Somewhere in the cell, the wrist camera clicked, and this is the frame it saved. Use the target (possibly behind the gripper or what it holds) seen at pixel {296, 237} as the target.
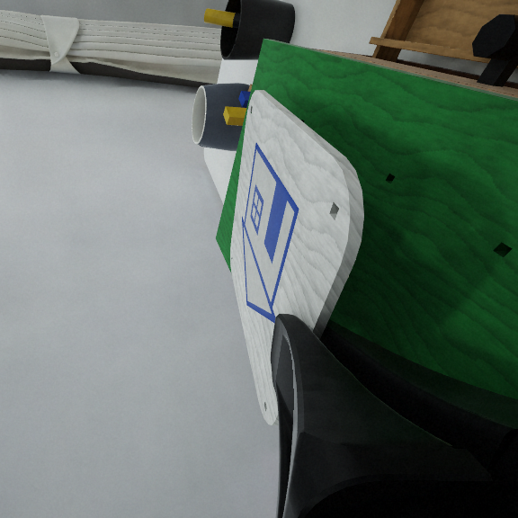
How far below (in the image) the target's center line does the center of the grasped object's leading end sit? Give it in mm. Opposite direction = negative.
4.7
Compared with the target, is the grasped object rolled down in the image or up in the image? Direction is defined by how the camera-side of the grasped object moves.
Up
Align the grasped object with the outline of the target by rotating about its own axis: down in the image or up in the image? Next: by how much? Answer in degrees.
Down, 2°
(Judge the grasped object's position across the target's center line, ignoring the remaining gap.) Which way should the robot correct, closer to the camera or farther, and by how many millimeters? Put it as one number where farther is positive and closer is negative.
+13.6 mm
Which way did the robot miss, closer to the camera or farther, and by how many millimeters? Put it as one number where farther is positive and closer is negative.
-13.6 mm
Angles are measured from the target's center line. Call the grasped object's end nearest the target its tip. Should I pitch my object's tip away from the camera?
Yes.
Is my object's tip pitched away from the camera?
No.
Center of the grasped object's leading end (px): (264, 246)
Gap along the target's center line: 27.3 mm
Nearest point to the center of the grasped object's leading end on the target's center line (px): (252, 238)
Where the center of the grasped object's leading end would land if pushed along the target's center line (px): (311, 246)
